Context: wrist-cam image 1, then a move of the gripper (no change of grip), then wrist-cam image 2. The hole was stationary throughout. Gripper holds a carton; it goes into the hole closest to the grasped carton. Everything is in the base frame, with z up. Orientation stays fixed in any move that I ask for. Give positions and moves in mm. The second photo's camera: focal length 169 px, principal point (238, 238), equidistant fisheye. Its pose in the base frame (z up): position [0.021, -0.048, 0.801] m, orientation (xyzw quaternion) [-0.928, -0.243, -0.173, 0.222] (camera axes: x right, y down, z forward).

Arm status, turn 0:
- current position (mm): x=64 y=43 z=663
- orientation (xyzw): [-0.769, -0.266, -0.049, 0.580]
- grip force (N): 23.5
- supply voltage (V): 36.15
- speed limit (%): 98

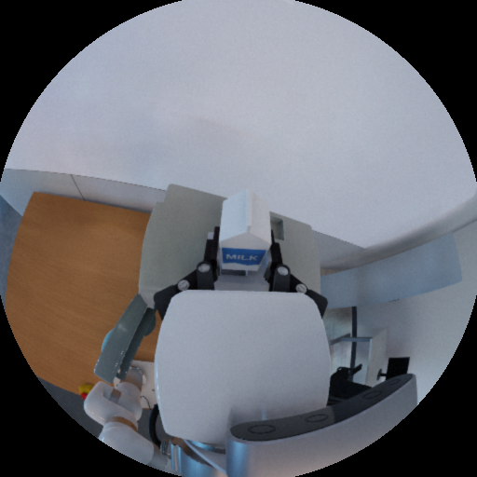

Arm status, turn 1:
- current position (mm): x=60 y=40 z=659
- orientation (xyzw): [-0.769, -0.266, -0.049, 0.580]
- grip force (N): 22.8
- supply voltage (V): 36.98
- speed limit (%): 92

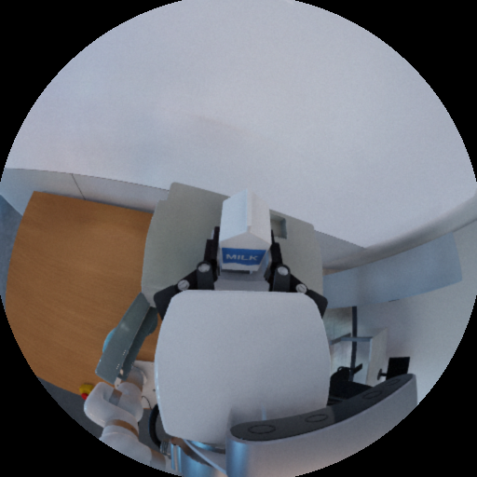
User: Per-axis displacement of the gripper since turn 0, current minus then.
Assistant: x=-4 y=-3 z=-4
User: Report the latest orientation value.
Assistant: [-0.769, -0.266, -0.049, 0.580]
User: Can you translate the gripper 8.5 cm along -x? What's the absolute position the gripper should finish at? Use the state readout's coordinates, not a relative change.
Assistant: x=-25 y=40 z=659
